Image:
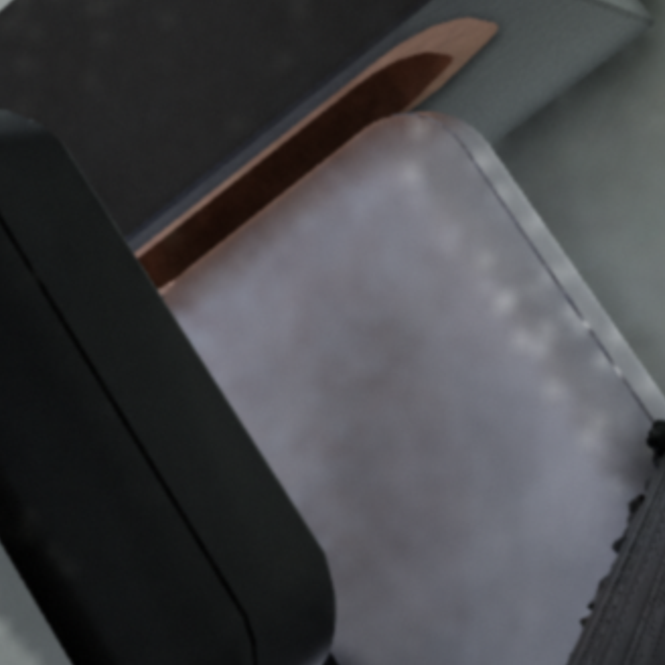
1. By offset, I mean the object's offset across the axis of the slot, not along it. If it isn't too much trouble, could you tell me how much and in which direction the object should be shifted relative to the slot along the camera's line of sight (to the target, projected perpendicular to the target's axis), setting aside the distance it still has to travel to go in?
7.1 mm toward the camera
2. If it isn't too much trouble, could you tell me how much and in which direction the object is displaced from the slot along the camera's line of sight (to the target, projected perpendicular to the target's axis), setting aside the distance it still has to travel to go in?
7.1 mm away from the camera
